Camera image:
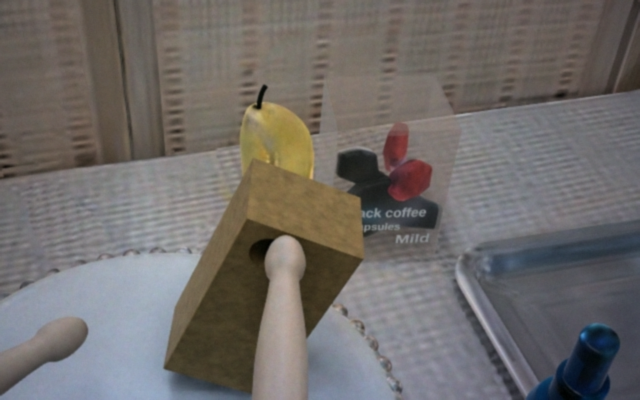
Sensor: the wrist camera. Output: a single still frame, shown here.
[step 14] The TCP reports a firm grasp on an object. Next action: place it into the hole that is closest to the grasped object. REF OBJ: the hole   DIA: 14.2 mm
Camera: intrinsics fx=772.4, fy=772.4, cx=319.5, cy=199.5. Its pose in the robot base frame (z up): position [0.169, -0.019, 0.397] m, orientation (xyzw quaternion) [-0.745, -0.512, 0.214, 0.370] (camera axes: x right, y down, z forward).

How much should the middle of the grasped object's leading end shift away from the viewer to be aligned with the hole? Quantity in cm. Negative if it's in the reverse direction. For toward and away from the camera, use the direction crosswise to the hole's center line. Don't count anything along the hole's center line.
0.73
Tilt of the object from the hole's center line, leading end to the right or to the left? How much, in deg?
0°
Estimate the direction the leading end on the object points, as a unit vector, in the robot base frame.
[-0.93, 0.38, 0.01]
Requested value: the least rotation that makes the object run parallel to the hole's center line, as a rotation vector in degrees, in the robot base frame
[0, 0, 0]
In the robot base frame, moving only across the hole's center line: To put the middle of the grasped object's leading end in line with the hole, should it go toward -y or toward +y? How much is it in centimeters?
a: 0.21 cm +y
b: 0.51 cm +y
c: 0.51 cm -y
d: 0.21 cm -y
c
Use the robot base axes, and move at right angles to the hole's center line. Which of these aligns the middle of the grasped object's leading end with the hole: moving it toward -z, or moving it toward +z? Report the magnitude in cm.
-z, 0.72 cm
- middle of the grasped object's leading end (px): (286, 240)
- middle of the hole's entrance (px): (269, 253)
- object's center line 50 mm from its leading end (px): (281, 357)
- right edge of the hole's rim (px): (290, 255)
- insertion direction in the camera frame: [0.00, -0.64, 0.77]
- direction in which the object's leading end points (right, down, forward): [-0.01, -0.64, 0.77]
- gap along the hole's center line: 0.07 cm
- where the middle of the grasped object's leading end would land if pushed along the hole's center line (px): (286, 239)
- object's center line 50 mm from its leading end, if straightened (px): (280, 357)
